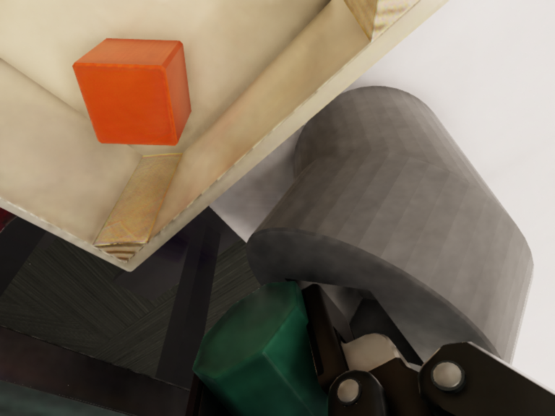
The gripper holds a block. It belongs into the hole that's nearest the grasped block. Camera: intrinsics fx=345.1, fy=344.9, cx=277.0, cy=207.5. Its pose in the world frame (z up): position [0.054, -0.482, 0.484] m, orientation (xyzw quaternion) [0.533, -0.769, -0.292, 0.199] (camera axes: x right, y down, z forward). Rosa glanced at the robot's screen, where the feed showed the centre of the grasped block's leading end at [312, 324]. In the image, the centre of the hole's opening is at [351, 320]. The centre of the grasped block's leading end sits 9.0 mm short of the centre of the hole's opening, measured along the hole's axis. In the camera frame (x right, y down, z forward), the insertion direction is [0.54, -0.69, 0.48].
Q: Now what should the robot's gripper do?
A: Swing the block's back end 4° right and 9° away from the camera, pivoting on its leading end. Twist it 7° clockwise, as seen from its back end. Move the block 10.9 mm right and 0.7 mm away from the camera. Then guide it straight in.

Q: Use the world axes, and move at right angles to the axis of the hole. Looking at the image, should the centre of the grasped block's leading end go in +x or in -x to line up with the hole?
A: -x

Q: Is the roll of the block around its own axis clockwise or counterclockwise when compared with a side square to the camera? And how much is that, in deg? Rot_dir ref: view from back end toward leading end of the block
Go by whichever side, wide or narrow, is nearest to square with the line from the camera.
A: 34° clockwise

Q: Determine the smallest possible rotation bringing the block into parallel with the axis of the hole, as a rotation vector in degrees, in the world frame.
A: [0, -8, 6]

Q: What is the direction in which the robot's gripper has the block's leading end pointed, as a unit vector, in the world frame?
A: [-0.17, -0.57, -0.81]

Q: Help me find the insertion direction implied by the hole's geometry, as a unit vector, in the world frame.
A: [0.00, -0.58, -0.82]

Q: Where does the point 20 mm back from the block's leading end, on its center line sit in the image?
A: [278, 372]

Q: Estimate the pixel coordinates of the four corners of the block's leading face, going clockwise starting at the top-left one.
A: [265, 281], [297, 280], [362, 369], [324, 360]

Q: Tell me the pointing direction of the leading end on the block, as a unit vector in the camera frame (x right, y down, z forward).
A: [0.59, -0.56, 0.57]

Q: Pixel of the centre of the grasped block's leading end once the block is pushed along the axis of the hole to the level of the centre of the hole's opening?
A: [324, 303]

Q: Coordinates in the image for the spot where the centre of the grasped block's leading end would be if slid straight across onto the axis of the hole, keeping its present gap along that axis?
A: [340, 342]

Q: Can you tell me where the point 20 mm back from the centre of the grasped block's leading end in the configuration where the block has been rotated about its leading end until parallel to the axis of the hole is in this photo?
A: [281, 377]

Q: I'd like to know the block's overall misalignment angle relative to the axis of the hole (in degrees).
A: 10
